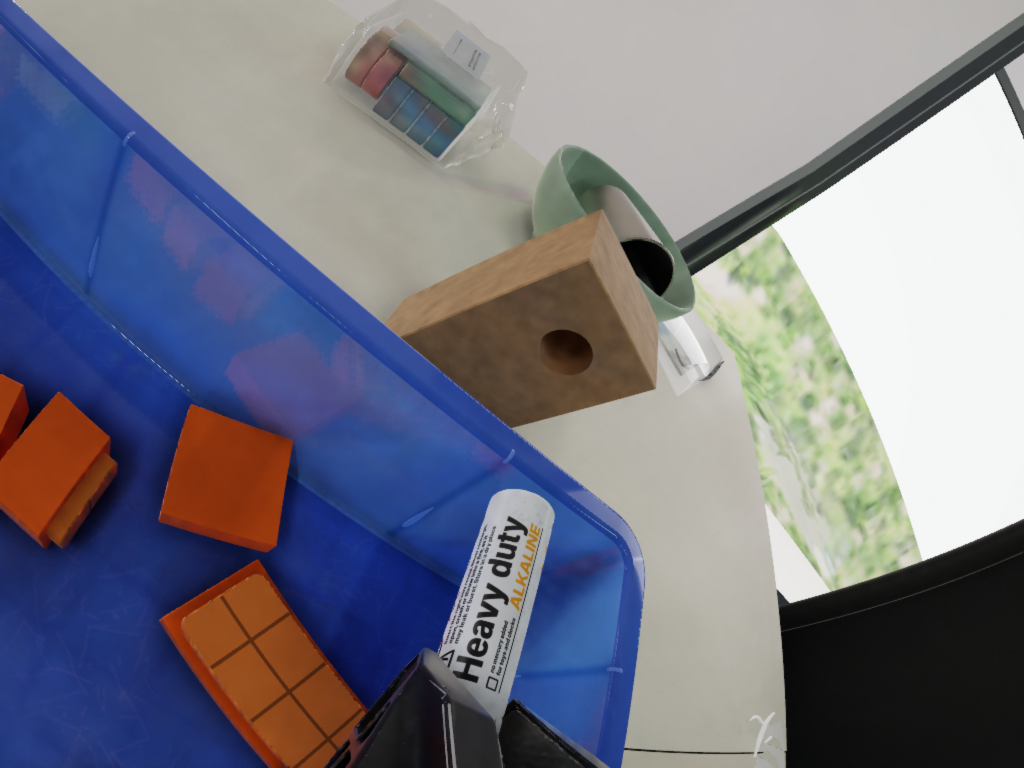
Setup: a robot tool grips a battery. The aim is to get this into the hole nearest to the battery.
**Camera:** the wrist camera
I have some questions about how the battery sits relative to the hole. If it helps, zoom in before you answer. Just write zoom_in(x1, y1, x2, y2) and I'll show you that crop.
zoom_in(320, 140, 920, 740)
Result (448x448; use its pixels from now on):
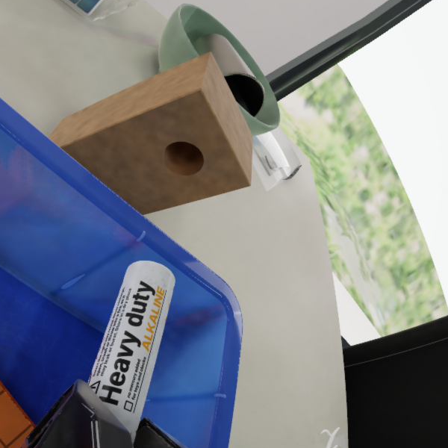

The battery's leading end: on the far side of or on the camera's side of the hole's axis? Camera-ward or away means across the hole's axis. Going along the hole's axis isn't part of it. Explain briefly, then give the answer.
Leading end at (151, 274), hole at (183, 159)
Gap along the axis ≈ 61.8 mm
Pushed straight in, it lands at (186, 150)
Its miss has a component of 9.4 px towards the camera
Scale that way ≈ 2.0 px/mm
Offset = 9.4 / 2.0 = 4.7 mm
So: camera's side
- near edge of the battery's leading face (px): (155, 260)
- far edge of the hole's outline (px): (178, 174)
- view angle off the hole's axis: 37°
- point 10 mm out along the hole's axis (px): (178, 174)
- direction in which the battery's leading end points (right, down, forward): [0.24, -0.63, 0.74]
